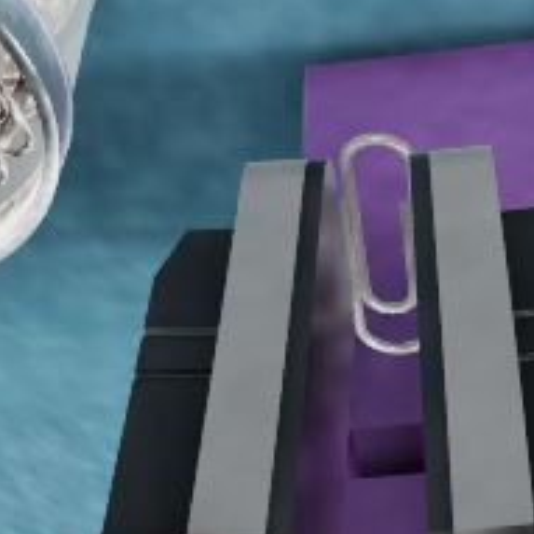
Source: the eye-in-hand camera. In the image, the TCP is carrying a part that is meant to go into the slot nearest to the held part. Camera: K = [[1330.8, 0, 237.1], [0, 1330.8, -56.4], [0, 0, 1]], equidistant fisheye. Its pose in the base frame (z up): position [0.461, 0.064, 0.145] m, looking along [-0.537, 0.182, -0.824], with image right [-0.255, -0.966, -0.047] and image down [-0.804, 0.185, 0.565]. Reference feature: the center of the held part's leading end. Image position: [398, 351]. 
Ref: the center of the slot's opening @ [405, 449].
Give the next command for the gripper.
Turn the part 8° counterclockwise, as seen from its rear end. Then guide it straight in.
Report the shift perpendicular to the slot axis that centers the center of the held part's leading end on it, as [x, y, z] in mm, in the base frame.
[0.1, 0.6, 0.7]
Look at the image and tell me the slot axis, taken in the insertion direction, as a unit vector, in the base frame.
[-1.00, 0.09, 0.00]
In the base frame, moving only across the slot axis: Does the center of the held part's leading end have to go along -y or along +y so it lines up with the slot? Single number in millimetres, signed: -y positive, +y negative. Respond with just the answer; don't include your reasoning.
-0.6
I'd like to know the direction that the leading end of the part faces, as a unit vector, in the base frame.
[-1.00, 0.09, 0.00]
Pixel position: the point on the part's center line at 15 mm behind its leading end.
[384, 248]
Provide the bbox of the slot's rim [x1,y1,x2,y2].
[343, 418, 469, 479]
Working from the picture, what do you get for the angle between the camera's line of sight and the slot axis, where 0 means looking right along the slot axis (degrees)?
34
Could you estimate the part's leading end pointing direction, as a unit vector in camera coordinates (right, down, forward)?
[0.16, 0.82, 0.55]
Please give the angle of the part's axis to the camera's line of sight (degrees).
38
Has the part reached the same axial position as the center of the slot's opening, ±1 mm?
No
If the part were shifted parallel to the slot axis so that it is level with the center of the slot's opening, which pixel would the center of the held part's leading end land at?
[410, 443]
